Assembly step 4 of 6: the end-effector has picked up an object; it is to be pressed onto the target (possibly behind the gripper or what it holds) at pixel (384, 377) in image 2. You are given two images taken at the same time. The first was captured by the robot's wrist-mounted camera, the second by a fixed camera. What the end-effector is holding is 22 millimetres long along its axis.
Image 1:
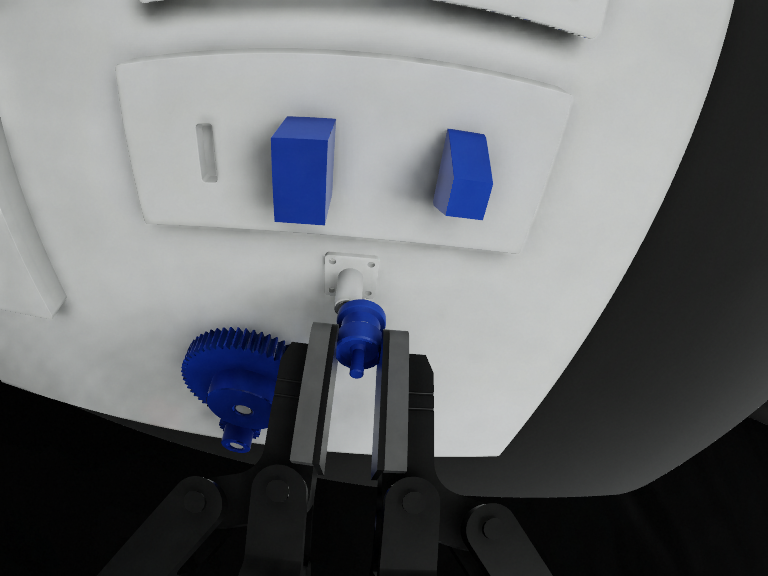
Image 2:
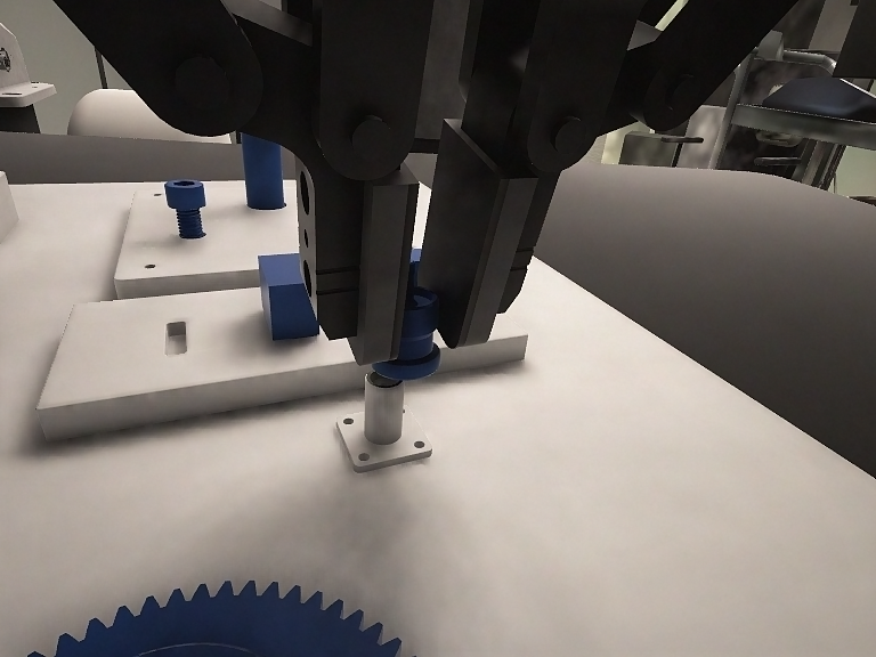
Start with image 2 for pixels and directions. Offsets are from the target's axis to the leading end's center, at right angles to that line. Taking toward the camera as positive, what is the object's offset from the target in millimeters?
-1.4 mm

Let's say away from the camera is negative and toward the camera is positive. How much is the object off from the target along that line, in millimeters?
-1.4 mm

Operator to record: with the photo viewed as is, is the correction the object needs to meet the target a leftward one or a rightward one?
Leftward

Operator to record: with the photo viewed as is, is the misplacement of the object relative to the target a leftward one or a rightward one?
Rightward

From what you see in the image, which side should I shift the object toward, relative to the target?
The left

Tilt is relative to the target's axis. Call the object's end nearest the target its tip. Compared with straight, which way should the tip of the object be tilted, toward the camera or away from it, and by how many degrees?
Away from the camera, 4°

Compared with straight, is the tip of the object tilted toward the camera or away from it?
The tip is tilted 4° toward the camera.

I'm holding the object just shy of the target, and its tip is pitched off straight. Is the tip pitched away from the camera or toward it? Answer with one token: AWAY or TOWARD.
TOWARD

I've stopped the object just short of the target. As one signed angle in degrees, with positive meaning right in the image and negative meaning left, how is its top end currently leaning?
-3°

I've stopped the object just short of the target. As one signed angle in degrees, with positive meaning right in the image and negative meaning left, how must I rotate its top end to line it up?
3°

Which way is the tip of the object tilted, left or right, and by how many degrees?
Right, 3 degrees
